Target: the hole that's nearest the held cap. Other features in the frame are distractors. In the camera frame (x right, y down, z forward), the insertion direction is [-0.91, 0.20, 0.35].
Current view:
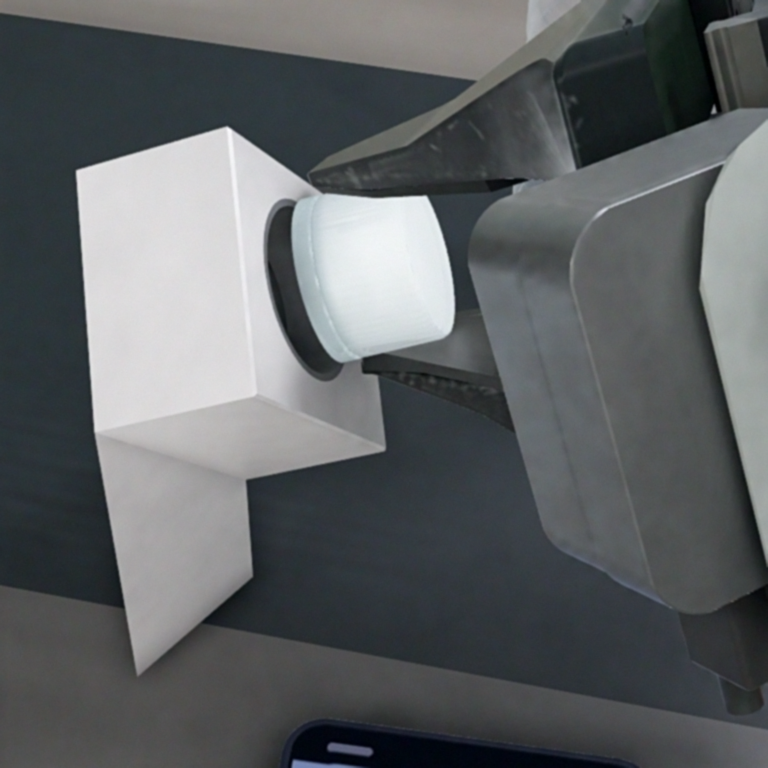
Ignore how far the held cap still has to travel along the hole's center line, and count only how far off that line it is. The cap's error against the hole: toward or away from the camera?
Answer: Away
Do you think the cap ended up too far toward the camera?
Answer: No
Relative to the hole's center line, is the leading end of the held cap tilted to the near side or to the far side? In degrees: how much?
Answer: 5° to the near side
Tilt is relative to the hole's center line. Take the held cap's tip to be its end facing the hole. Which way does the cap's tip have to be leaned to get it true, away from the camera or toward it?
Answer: Away
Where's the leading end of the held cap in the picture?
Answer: [324, 280]
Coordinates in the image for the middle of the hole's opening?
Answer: [307, 289]
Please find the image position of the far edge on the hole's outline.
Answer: [338, 282]
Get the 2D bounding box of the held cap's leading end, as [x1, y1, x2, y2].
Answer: [291, 199, 355, 362]
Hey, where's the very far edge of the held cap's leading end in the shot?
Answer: [347, 275]
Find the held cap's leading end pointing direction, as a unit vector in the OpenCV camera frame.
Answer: [-0.94, 0.21, 0.27]
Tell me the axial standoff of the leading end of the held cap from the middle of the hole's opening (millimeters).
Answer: 3.0
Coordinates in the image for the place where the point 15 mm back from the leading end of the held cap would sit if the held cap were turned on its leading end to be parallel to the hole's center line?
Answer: [397, 262]
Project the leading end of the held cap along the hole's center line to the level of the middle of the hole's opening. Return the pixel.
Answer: [310, 284]
